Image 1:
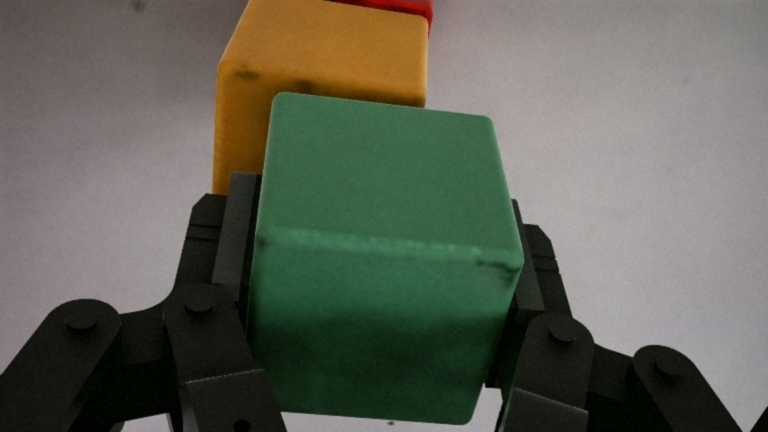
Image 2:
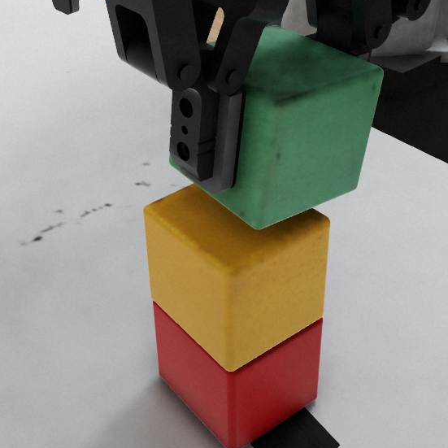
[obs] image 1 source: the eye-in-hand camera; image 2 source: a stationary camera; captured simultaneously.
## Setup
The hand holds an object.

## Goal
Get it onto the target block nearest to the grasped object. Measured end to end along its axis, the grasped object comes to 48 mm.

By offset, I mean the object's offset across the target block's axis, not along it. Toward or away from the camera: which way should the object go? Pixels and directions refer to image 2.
Toward the camera
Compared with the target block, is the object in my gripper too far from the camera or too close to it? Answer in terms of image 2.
It's too far from the camera.
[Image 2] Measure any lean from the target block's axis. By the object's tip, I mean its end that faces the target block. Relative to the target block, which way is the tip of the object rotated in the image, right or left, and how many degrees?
Left, 6 degrees
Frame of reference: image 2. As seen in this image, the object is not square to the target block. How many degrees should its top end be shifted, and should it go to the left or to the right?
6 degrees, to the left
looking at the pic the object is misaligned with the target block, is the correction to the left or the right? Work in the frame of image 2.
to the left
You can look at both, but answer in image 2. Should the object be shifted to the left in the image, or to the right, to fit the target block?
It should be shifted to the left.
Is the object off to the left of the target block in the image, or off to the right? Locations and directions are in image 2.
It's off to the right.
